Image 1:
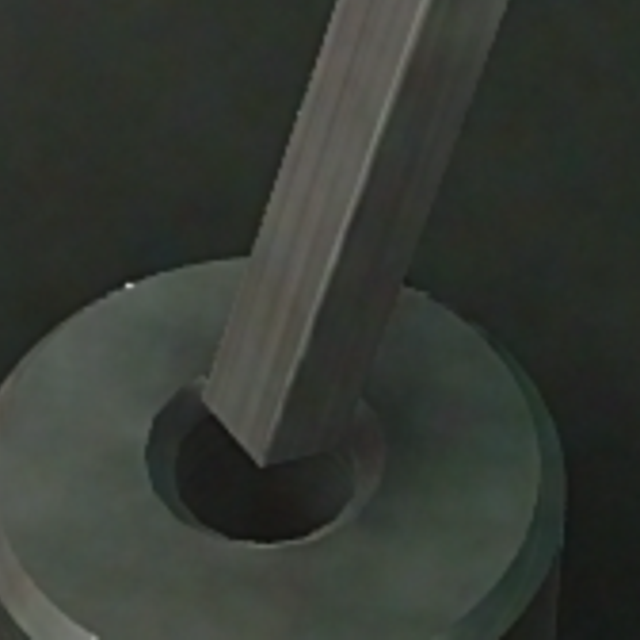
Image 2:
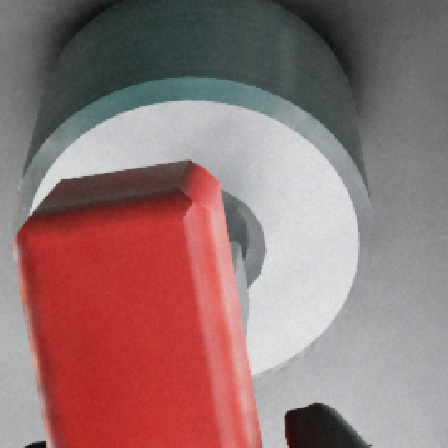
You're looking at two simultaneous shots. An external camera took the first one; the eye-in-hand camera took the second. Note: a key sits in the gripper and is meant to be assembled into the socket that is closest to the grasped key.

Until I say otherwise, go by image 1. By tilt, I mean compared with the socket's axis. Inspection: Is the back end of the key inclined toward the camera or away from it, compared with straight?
The back end is inclined 10° away from the camera.
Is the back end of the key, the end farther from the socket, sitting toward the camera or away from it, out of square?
Away from it
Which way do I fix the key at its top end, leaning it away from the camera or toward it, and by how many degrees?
Toward the camera, 10°
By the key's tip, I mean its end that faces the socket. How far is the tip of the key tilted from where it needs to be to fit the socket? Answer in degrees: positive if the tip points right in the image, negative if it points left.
-17°
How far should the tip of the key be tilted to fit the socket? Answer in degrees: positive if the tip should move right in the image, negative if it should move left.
+17°
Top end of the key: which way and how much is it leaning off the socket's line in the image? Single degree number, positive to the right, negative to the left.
17°
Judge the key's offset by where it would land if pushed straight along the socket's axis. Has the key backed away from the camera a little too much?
No
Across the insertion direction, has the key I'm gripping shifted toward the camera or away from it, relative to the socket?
It has shifted toward the camera.
